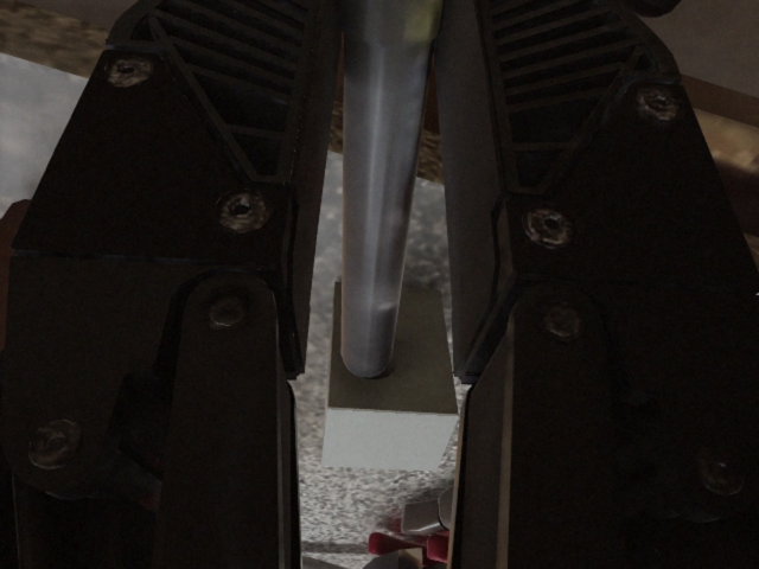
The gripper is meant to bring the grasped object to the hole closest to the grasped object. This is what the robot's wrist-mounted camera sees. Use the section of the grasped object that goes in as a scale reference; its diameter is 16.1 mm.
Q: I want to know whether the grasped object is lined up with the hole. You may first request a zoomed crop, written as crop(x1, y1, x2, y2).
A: crop(200, 190, 480, 470)
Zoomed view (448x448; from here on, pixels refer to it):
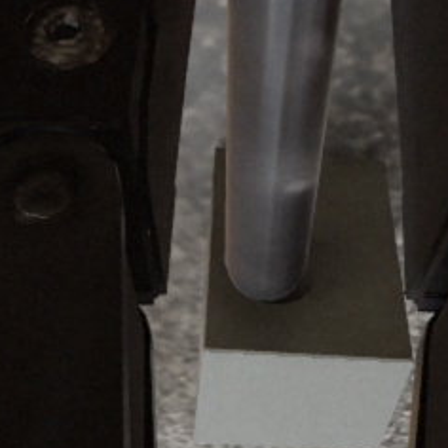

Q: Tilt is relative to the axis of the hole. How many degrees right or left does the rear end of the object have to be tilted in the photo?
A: 4° right.

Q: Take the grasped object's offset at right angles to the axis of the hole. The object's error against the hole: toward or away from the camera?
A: Toward

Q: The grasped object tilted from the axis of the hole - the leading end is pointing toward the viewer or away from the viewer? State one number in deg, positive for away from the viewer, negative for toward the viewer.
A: 1

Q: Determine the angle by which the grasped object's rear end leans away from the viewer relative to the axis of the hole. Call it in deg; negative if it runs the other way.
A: -1

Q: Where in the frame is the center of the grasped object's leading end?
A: [265, 271]

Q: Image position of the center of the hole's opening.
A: [274, 268]

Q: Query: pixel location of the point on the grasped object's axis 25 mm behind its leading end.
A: [271, 184]

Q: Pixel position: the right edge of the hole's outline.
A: [317, 276]

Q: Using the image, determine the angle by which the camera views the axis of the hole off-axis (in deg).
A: 39

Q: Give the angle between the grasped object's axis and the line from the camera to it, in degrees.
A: 38

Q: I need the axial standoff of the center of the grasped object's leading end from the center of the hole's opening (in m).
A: 0.0065

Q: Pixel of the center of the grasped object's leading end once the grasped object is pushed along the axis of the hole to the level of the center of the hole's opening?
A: [261, 292]

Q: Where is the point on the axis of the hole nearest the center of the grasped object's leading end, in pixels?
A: [278, 248]

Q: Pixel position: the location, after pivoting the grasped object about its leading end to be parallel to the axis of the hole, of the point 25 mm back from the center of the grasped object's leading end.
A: [280, 183]
